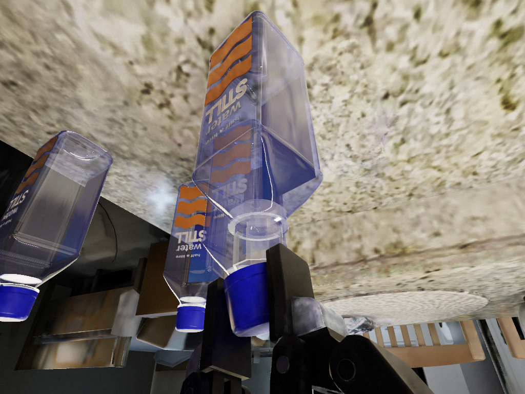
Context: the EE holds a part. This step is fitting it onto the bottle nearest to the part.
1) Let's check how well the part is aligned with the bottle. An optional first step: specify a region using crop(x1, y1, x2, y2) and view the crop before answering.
crop(200, 220, 330, 350)
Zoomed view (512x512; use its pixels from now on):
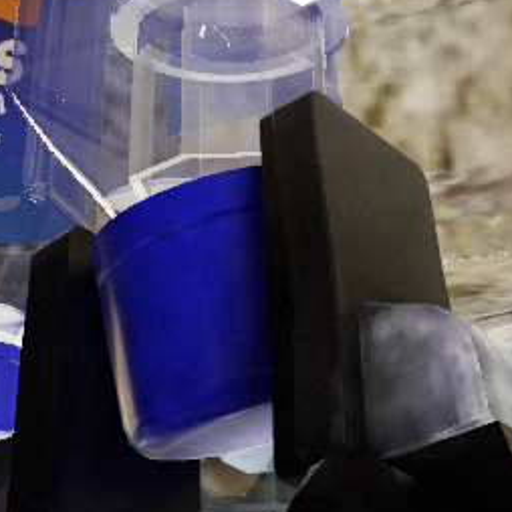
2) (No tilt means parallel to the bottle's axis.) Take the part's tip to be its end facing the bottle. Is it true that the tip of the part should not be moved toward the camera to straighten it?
No
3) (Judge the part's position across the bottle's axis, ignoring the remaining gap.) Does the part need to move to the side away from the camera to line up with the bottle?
Yes
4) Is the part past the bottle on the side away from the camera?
No
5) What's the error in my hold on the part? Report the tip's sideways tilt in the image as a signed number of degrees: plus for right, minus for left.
-13°
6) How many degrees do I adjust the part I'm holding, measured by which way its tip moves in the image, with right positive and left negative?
13°
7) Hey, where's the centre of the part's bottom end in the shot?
[225, 221]
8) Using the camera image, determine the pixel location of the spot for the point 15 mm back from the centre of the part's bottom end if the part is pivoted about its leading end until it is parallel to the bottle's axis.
[225, 357]
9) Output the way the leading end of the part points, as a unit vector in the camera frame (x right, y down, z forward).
[-0.24, -0.80, 0.55]
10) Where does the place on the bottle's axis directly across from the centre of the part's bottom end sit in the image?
[231, 233]
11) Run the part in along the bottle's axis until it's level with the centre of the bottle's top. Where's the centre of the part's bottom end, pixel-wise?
[224, 173]
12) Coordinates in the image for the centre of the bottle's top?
[231, 187]
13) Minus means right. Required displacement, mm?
-0.8 mm
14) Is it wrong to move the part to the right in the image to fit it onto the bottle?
No
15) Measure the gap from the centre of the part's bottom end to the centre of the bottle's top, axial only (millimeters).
5.7 mm
